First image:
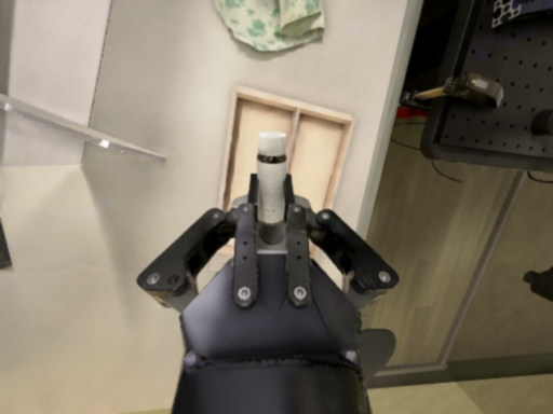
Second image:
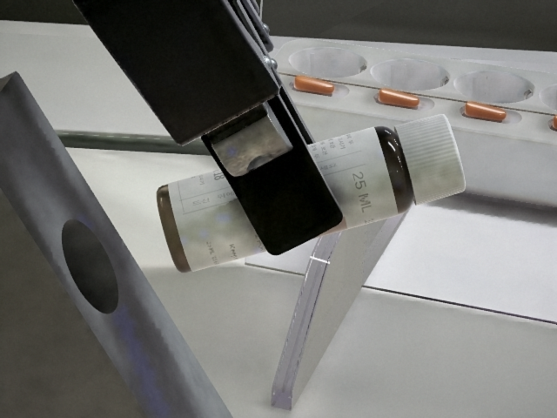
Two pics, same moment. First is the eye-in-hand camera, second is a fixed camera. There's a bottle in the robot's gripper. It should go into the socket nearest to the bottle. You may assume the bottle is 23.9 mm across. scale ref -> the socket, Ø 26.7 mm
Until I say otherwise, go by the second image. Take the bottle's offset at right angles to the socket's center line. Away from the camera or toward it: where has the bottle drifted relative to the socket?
Away from it

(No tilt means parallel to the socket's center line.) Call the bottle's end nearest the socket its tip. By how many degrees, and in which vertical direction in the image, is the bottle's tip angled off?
9° up

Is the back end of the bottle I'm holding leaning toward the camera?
No.
